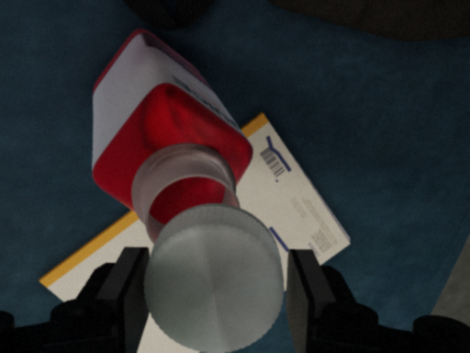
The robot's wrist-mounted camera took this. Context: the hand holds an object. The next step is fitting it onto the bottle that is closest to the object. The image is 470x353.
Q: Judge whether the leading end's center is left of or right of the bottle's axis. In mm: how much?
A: right, 2 mm
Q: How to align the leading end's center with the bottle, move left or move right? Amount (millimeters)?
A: left, 2 mm
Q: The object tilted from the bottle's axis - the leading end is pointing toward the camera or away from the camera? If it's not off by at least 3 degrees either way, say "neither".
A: away
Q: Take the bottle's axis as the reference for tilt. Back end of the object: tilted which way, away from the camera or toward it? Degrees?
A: Toward the camera, 14.8°
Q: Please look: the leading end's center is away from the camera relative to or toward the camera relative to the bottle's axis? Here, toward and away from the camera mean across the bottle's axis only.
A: away
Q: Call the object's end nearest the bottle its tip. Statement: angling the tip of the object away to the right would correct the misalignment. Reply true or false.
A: false
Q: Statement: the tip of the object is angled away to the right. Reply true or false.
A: true
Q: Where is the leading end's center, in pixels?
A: [216, 264]
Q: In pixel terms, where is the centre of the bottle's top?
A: [194, 218]
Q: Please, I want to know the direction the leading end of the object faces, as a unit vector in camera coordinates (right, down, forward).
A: [-0.01, -0.25, 0.97]
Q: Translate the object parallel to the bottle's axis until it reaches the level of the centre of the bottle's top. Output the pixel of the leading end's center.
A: [201, 226]
